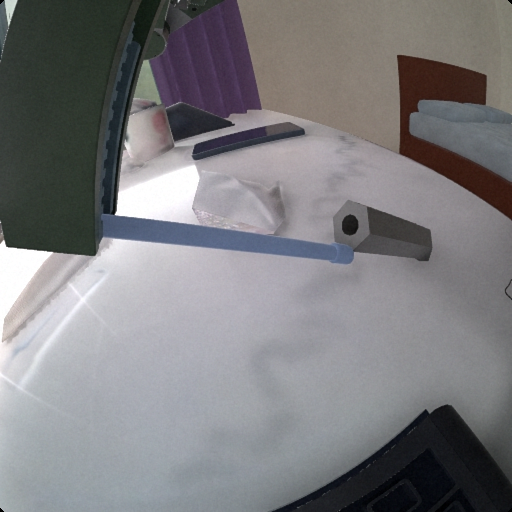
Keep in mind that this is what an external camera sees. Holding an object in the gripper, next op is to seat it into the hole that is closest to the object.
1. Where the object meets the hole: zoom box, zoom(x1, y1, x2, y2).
zoom(260, 190, 400, 330)
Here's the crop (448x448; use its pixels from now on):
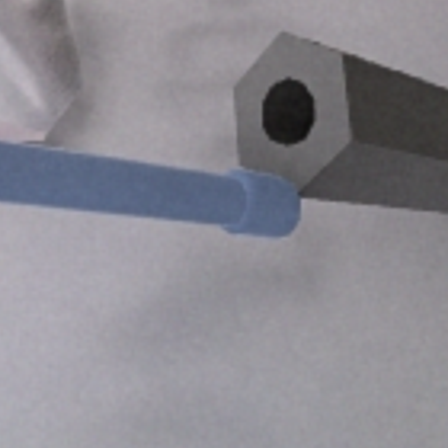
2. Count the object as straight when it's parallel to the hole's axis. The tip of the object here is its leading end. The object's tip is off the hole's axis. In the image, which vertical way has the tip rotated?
Down
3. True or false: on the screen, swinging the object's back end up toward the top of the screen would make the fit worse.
True
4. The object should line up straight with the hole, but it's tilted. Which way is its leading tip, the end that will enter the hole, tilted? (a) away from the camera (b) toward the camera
b
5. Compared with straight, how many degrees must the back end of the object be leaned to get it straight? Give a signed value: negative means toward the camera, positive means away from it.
-5°
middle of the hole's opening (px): (288, 111)
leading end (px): (281, 208)
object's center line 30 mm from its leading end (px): (45, 171)
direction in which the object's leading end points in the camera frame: [0.90, 0.11, 0.41]
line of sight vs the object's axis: 44°
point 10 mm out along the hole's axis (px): (227, 99)
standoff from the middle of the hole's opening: 1 mm
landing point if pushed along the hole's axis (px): (286, 208)
